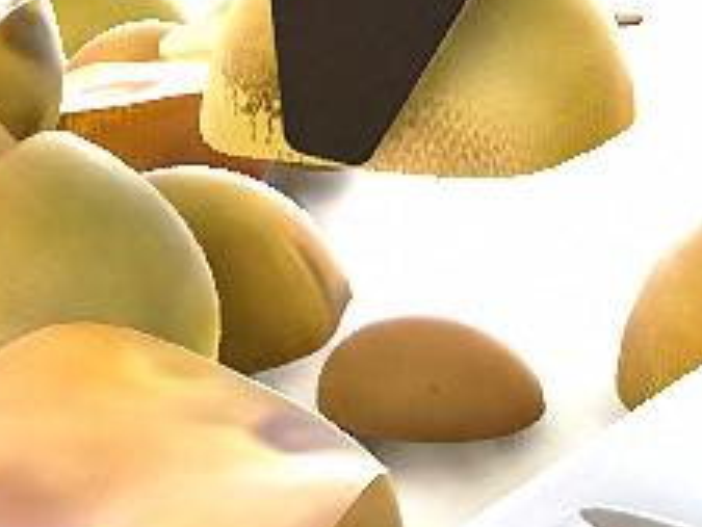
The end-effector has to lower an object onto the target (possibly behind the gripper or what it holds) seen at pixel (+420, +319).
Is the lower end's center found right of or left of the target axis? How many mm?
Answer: 0.4 mm right

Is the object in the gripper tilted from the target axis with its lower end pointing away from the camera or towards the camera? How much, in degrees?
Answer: 1 degree away

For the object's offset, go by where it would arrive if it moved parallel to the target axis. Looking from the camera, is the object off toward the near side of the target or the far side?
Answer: Near side

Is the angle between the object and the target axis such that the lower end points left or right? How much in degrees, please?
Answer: 5 degrees left

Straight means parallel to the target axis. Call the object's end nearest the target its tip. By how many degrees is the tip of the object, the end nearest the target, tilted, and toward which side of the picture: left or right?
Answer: 5° to the left
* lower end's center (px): (409, 124)
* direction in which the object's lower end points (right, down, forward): [0.04, 0.97, 0.24]
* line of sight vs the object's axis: 76 degrees
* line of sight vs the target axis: 71 degrees
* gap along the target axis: 32.0 mm
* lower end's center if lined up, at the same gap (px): (405, 111)
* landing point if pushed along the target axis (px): (425, 337)
